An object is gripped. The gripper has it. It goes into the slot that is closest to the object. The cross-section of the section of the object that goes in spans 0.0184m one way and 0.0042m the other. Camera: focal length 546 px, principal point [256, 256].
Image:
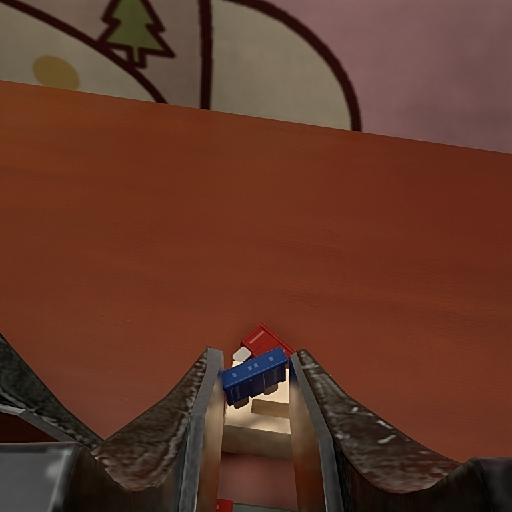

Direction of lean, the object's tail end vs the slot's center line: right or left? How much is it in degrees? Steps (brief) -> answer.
Bottom at [256, 399]
10 mm back along its center line: [254, 383]
If it were straight, that would be at [260, 383]
The difference has a component of 5.9 px left
At about 3.52 px/mm, that's 5.9 / 3.52 = 1.7 mm
Its tail end leans asin(1.7 / 10) = 10° that way, so its bottom points right
Answer: left, 10°

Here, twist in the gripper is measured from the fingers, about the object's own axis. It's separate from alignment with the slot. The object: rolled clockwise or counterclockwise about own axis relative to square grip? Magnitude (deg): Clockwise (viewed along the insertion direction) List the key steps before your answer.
Across its bottom, its midline runs from [234, 409] to [277, 389]
Square in the fingers, that would run from [232, 400] to [280, 398]
So it's rolled about 25° counterclockwise
Answer: counterclockwise, 25°

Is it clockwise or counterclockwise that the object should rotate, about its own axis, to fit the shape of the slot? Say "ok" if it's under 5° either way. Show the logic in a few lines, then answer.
Across its bottom, its midline runs from [234, 409] to [277, 389]
Matched to the slot, that would run from [233, 397] to [280, 400]
So it's rolled about 31° counterclockwise
Answer: clockwise

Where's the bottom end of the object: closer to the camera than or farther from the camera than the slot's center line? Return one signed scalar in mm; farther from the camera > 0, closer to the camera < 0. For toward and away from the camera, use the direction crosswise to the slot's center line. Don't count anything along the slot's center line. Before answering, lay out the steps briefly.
Bottom at [256, 399], slot at [280, 409]
Gap along the axis ≈ 15.8 mm
Pushed straight in, it lands at [250, 421]
Its miss has a component of 21.0 px closer to the camera
Scale that way ≈ 2.89 px/mm
Offset = 21.0 / 2.89 = 7.3 mm
Answer: -7.3

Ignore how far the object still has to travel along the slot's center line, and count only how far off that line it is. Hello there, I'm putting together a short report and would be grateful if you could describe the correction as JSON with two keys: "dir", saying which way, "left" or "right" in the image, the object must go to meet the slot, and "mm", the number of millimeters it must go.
{"dir": "right", "mm": 8.2}
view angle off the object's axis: 26°
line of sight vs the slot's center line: 27°
